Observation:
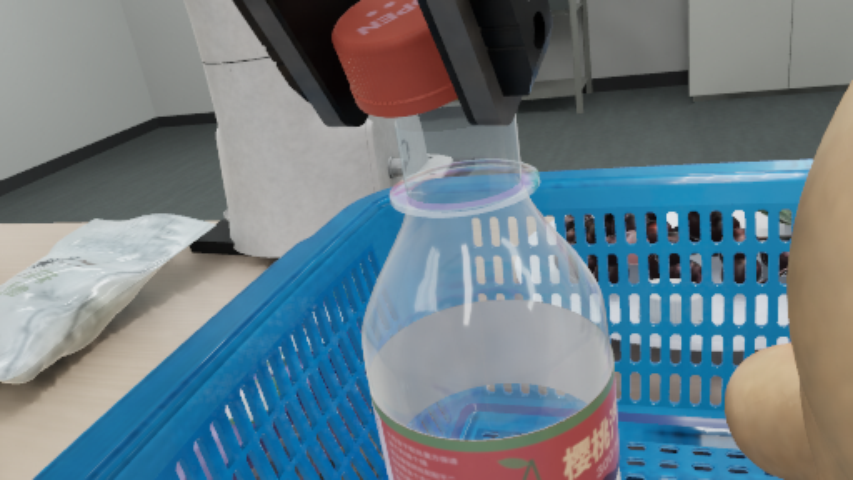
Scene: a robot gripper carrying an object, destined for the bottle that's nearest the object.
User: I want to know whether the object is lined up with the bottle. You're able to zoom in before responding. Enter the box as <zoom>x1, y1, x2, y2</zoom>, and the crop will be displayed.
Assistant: <zoom>260, 0, 650, 390</zoom>
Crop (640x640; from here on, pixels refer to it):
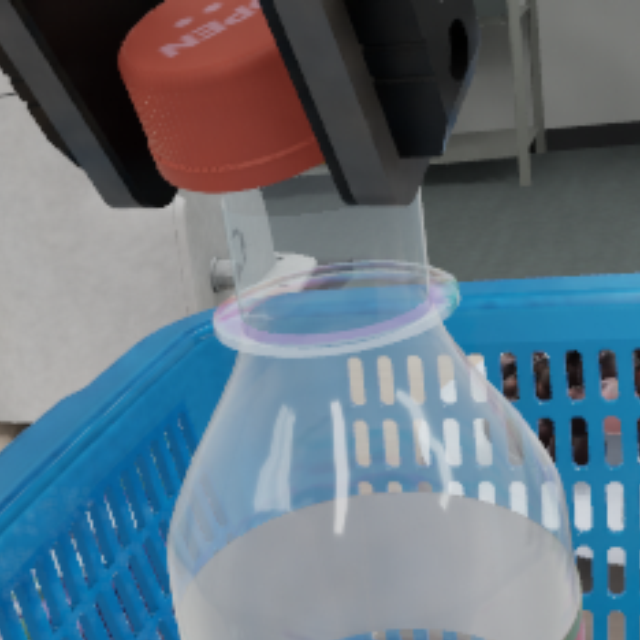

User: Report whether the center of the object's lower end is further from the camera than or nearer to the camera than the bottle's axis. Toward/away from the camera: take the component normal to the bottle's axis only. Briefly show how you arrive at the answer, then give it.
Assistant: Lower end at [266, 125], bottle at [334, 299]
Gap along the axis ≈ 22.7 mm
Pushed straight on, it lands at [293, 298]
Its miss has a component of 6.9 px further from the camera
Scale that way ≈ 2.42 px/mm
Offset = 6.9 / 2.42 = 2.9 mm
Answer: further

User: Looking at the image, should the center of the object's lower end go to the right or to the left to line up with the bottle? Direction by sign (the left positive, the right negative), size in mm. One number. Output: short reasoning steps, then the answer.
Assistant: Lower end at [266, 125], bottle at [334, 299]
Gap along the axis ≈ 22.7 mm
Pushed straight on, it lands at [293, 298]
Its miss has a component of 40.3 px to the left
Scale that way ≈ 7.67 px/mm
Offset = 40.3 / 7.67 = 5.3 mm
Answer: -5.3

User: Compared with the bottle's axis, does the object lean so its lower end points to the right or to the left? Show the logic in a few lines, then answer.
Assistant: Lower end at [266, 125]
10 mm back along its center line: [241, 52]
If it were straight, that would be at [253, 42]
The difference has a component of 13.5 px to the left
At about 8.37 px/mm, that's 13.5 / 8.37 = 1.6 mm
Its rear end leans asin(1.6 / 10) = 9° that way, so its lower end points to the right
Answer: right

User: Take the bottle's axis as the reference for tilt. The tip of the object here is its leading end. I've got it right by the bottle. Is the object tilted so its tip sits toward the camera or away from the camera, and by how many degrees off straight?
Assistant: Tip away from the camera, 18°

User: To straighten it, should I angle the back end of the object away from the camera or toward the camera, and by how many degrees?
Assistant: Away from the camera, 18 degrees
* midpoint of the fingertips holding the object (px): [261, 118]
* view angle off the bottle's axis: 71 degrees
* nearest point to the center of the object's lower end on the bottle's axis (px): [309, 122]
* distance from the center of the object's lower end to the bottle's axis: 6.0 mm
